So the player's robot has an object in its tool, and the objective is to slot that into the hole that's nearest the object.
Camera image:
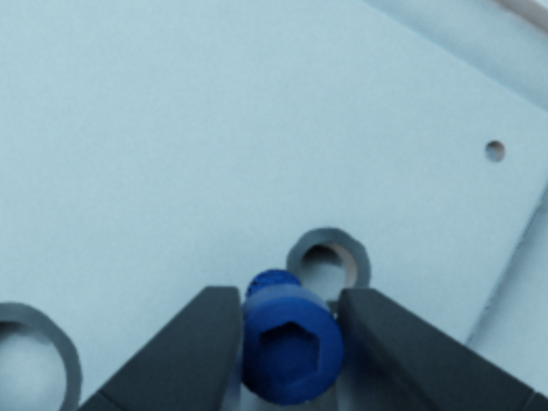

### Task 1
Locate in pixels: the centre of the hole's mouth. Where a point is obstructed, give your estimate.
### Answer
(328, 271)
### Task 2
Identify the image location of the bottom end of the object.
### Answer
(274, 296)
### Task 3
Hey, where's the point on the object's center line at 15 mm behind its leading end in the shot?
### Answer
(281, 321)
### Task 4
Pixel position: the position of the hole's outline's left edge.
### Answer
(298, 271)
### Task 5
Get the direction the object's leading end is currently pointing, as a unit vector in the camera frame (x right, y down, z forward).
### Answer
[-0.03, -0.02, 1.00]
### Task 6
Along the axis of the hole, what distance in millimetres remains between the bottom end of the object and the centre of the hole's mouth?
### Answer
Unclear when looking along the axis: roughly 0 to 14 mm. A side view would help.
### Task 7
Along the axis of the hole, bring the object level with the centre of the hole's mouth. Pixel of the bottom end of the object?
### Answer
(272, 296)
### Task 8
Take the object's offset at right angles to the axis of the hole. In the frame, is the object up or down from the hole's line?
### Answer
It's down from the line in the frame.
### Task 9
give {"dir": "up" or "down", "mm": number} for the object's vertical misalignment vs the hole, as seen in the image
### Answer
{"dir": "down", "mm": 3.6}
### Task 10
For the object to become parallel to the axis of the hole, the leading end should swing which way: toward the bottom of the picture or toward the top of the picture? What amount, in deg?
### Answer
12 degrees down
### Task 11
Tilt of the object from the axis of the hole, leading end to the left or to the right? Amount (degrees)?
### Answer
3 degrees right
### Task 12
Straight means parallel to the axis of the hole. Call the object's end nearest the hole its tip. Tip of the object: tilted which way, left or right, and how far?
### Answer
3° to the right
